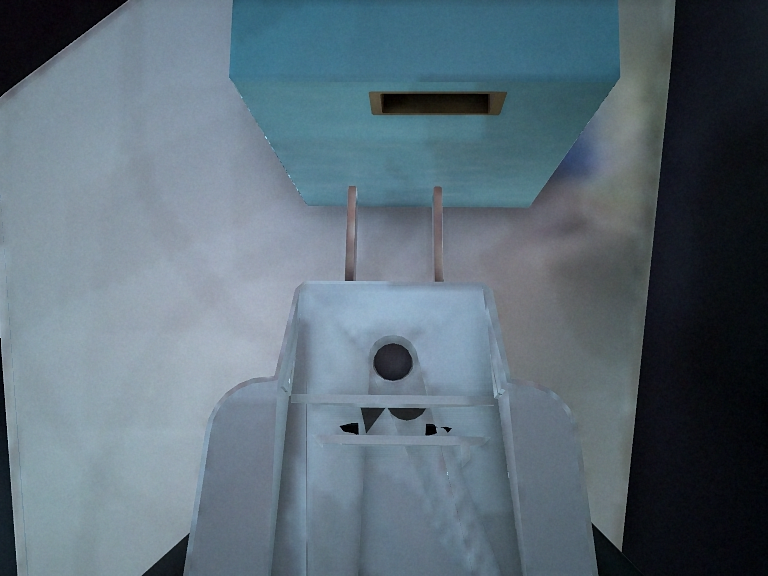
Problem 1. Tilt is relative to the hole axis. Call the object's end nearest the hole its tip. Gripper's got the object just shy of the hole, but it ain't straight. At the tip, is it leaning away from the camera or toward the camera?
Away
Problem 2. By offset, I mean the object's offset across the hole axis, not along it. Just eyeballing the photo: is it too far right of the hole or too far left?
It's too far left.
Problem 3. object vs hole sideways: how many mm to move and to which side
6 mm, right
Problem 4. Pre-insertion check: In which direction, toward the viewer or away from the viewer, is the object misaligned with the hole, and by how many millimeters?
Away from the viewer, 5 mm
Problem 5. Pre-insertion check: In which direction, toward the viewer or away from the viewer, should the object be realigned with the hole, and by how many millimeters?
Toward the viewer, 5 mm
